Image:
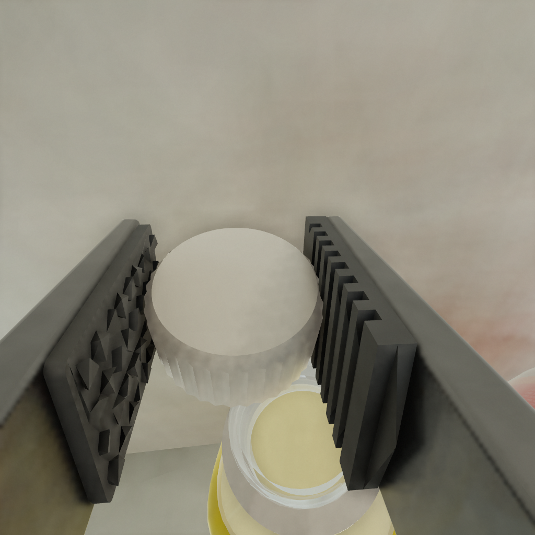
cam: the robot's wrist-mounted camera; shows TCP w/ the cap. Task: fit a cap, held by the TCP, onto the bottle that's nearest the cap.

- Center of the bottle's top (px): (296, 416)
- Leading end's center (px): (237, 331)
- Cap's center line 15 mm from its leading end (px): (236, 282)
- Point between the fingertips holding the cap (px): (235, 272)
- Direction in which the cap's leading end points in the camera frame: [-0.05, 0.68, 0.73]
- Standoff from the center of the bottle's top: 0.59 cm
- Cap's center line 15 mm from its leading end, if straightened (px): (218, 286)
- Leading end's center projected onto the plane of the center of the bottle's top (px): (242, 345)
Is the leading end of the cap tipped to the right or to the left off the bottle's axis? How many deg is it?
Left, 11 deg
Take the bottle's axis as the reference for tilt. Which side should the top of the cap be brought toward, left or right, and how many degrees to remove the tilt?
Left, 11°
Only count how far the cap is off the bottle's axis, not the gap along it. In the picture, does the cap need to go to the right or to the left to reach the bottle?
It needs to go to the right.
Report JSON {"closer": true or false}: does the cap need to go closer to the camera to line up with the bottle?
{"closer": true}
